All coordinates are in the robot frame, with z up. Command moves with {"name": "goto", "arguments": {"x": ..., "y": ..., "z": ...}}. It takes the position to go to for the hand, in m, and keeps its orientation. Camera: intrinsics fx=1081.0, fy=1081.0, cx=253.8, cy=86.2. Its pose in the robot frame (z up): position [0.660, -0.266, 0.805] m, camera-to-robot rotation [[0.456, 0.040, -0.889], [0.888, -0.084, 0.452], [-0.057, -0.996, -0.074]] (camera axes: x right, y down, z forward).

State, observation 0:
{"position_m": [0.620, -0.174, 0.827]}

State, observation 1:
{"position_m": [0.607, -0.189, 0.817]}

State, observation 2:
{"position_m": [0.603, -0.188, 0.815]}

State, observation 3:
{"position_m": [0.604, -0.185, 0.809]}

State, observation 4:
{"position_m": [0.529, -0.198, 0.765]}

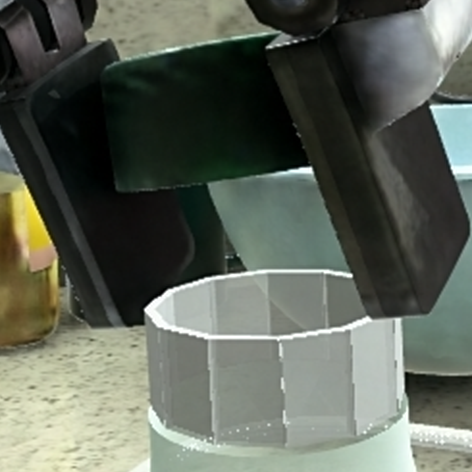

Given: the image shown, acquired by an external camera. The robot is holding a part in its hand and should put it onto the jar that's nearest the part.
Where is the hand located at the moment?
[0.529, -0.198, 0.765]
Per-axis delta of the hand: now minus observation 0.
[-0.091, -0.024, -0.062]
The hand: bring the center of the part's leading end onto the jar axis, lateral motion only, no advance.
{"name": "goto", "arguments": {"x": 0.529, "y": -0.198, "z": 0.765}}
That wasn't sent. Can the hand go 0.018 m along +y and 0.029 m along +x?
{"name": "goto", "arguments": {"x": 0.558, "y": -0.180, "z": 0.765}}
